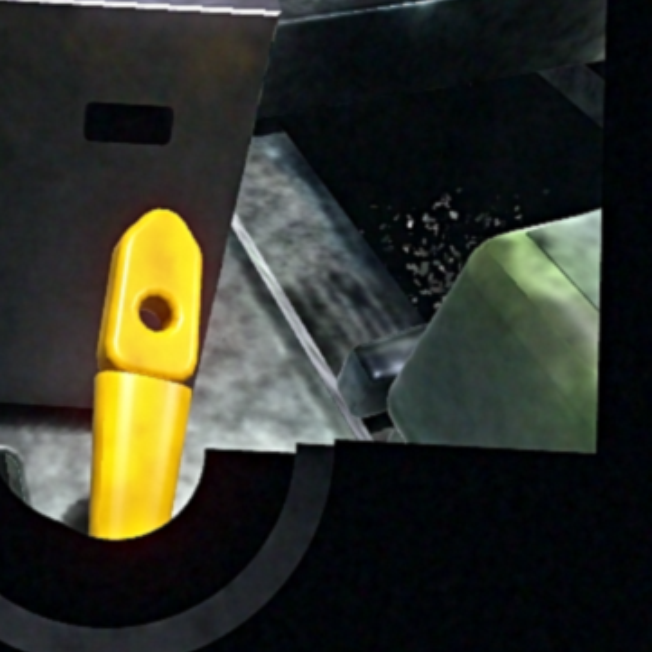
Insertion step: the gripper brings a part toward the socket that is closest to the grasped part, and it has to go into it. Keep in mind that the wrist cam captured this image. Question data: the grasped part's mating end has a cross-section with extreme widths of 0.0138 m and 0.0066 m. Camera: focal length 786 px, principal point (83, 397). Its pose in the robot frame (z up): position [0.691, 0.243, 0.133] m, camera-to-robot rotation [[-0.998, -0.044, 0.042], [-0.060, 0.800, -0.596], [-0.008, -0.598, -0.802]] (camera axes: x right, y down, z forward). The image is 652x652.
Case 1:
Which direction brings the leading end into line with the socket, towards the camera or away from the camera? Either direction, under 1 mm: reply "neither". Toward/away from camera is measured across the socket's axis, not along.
Towards

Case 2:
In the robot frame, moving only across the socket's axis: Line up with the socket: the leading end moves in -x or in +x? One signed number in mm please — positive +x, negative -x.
+5.6

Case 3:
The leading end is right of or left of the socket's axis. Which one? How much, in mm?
5.5 mm right

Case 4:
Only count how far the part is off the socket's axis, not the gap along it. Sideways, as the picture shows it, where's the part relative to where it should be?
Too far right

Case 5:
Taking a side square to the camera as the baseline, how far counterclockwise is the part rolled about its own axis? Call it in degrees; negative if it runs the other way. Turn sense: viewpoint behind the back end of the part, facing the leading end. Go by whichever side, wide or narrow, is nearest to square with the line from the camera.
-18

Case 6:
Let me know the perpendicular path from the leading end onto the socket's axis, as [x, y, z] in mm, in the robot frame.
[5.6, 0.0, 3.4]

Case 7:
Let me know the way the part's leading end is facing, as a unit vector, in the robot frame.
[-0.07, -0.94, 0.32]

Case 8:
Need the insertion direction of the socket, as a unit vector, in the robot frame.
[0.00, -1.00, 0.00]

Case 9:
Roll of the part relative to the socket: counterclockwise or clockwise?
Clockwise

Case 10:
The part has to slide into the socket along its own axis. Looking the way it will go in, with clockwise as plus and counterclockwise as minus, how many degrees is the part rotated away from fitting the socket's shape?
+16°

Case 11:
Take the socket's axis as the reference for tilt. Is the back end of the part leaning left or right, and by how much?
Left, 4°

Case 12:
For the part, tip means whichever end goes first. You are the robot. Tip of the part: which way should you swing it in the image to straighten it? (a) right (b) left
b

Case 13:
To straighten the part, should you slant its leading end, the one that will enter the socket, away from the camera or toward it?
away

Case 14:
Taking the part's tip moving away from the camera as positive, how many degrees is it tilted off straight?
-19°

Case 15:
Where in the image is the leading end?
(160, 217)

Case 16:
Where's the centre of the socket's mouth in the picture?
(128, 124)

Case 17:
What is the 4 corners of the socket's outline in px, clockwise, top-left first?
(84, 101), (175, 106), (169, 145), (83, 140)

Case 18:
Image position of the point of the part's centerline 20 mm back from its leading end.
(148, 338)

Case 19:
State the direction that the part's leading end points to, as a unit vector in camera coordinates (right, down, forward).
[0.12, -0.95, 0.30]

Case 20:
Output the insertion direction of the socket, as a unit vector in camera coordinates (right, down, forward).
[0.06, -0.80, 0.60]

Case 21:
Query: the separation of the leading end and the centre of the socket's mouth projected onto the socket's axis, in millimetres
18.5

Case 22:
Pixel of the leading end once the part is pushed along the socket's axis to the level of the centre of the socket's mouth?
(161, 143)
